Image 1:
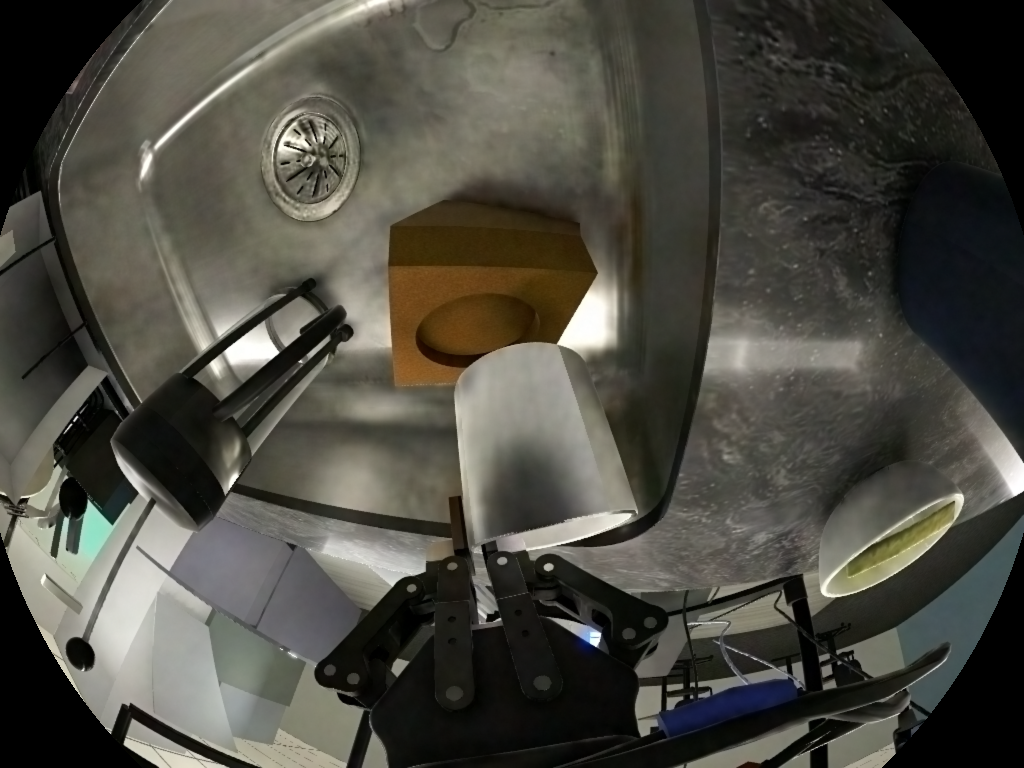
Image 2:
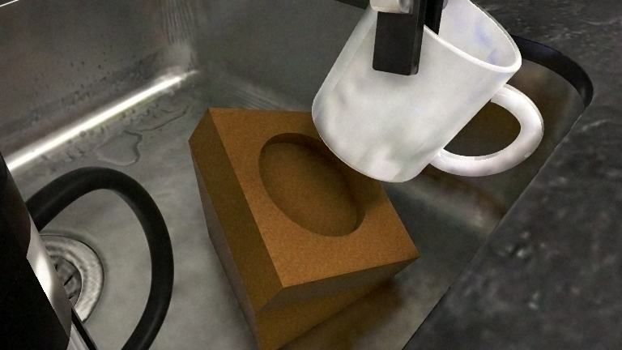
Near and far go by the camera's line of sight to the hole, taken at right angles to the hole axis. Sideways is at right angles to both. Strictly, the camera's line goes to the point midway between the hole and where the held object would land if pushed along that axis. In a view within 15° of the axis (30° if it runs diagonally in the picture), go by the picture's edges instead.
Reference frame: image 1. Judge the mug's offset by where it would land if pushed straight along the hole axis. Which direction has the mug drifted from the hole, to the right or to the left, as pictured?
It has drifted to the right.

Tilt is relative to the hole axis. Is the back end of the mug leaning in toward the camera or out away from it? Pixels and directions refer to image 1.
toward
